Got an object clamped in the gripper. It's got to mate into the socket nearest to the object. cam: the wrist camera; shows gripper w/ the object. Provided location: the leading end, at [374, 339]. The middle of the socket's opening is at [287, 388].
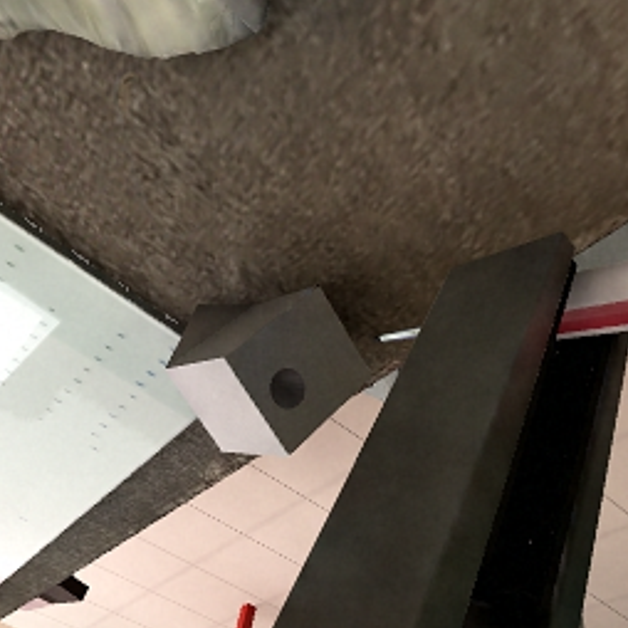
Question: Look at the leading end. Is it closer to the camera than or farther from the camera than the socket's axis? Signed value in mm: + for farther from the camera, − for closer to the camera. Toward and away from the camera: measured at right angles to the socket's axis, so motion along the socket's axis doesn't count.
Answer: -5
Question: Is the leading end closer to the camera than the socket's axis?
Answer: yes
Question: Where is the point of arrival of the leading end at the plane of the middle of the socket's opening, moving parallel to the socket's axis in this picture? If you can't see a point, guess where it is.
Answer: [269, 358]
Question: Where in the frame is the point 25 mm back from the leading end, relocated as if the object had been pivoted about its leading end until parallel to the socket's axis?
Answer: [453, 326]
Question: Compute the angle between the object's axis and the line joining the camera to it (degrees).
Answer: 40
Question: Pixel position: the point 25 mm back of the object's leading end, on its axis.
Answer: [453, 326]
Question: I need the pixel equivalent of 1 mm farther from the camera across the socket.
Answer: 2.8
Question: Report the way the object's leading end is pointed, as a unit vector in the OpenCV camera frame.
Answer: [-0.59, 0.10, 0.80]
